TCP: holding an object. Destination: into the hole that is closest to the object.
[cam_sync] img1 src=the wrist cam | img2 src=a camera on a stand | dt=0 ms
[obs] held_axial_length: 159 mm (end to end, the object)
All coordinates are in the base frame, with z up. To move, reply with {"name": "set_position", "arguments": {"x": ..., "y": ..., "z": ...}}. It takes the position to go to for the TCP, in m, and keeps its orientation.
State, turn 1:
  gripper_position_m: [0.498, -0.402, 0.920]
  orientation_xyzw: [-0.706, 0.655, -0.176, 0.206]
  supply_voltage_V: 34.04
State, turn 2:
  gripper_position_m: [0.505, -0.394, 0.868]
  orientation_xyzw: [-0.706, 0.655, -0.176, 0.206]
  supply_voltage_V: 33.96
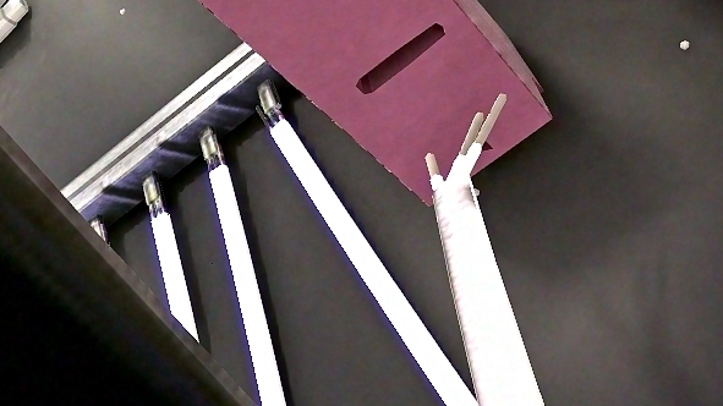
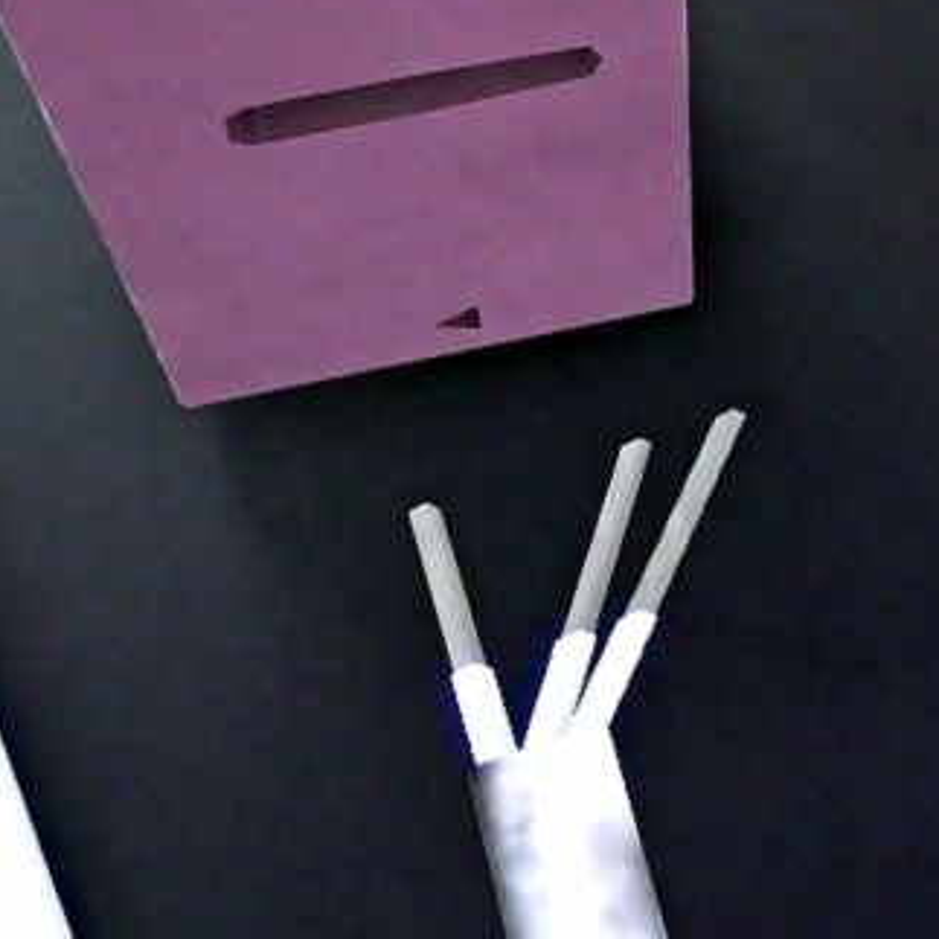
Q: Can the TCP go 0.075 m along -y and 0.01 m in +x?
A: {"name": "set_position", "arguments": {"x": 0.515, "y": -0.469, "z": 0.868}}
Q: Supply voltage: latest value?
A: 33.96 V
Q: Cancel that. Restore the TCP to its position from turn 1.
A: {"name": "set_position", "arguments": {"x": 0.498, "y": -0.402, "z": 0.920}}
